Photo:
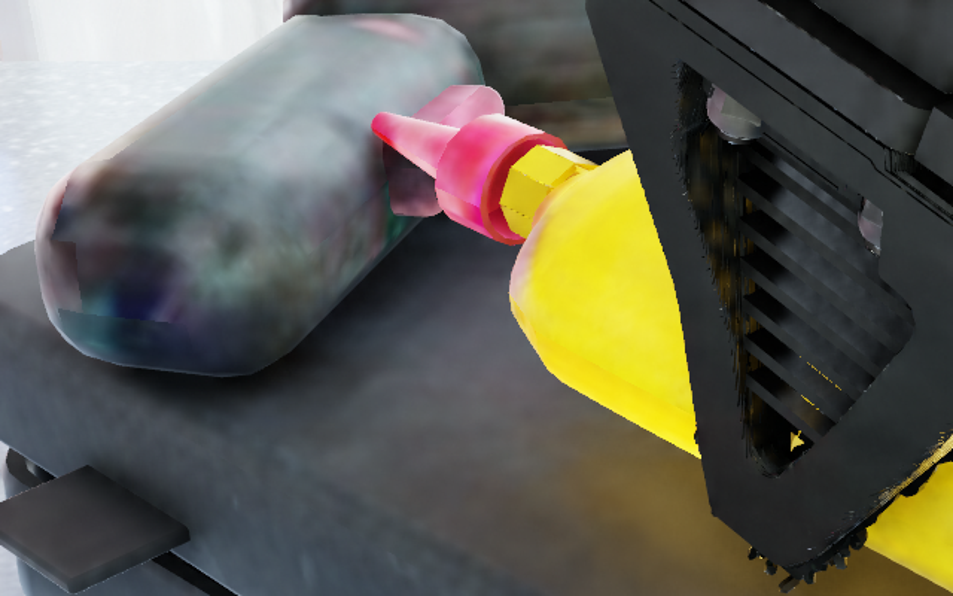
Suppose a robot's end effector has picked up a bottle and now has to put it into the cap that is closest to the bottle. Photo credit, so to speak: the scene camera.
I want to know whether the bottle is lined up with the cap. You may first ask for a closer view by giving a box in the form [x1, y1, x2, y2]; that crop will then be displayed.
[450, 90, 700, 340]
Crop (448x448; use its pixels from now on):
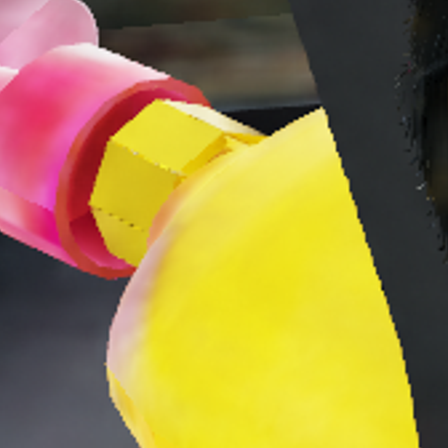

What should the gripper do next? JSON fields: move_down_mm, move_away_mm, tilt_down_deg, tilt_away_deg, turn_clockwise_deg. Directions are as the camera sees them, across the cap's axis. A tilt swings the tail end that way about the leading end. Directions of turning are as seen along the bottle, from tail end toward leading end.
{"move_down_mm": 0.7, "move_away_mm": 0.1, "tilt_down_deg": 0, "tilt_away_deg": -1, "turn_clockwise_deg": 0}
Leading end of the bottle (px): (156, 179)
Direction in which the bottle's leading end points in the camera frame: [-0.63, -0.35, 0.69]
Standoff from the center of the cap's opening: 2 mm
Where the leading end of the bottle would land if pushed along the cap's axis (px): (140, 171)
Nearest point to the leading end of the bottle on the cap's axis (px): (153, 186)
